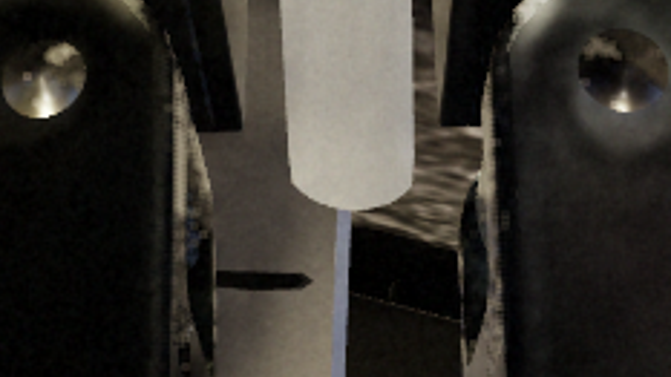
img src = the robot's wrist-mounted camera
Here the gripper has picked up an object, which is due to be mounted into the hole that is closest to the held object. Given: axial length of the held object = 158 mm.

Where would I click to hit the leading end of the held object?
[353, 204]
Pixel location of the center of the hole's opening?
[256, 281]
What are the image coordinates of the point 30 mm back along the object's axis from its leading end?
[341, 54]
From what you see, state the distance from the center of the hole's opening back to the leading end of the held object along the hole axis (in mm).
43.0 mm
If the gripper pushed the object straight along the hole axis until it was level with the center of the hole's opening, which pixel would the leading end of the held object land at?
[364, 305]
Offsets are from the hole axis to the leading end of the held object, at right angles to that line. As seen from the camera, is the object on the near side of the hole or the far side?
near
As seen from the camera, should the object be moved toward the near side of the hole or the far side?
far
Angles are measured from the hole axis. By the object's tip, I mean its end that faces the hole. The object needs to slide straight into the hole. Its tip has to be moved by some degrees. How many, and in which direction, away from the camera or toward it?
7.6 degrees, away from the camera.
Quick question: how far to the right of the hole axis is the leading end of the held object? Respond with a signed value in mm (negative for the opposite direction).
+13.7
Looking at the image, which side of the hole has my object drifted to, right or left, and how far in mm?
Right, 13.7 mm
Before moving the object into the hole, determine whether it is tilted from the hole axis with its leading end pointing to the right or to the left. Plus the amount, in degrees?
left, 1.7°
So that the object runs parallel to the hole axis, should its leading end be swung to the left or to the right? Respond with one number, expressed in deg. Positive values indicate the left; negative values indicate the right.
-1.7
